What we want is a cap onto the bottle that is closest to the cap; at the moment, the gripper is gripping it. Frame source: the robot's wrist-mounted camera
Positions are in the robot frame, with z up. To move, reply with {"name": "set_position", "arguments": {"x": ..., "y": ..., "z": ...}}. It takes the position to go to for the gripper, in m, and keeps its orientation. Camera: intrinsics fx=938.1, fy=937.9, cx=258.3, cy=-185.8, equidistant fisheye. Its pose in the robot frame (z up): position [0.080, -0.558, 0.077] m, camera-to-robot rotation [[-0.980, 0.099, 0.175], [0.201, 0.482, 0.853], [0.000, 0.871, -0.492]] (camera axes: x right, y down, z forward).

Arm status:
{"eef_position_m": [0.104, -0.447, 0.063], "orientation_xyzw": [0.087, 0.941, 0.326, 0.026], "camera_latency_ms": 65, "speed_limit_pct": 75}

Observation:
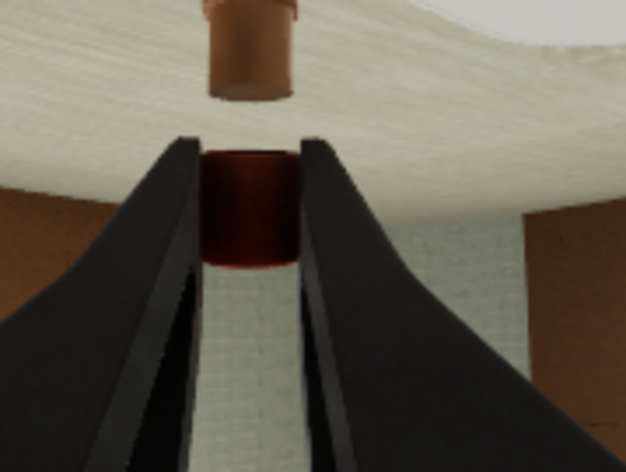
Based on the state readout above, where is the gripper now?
[0.104, -0.447, 0.063]
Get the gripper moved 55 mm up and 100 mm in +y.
{"name": "set_position", "arguments": {"x": 0.104, "y": -0.347, "z": 0.118}}
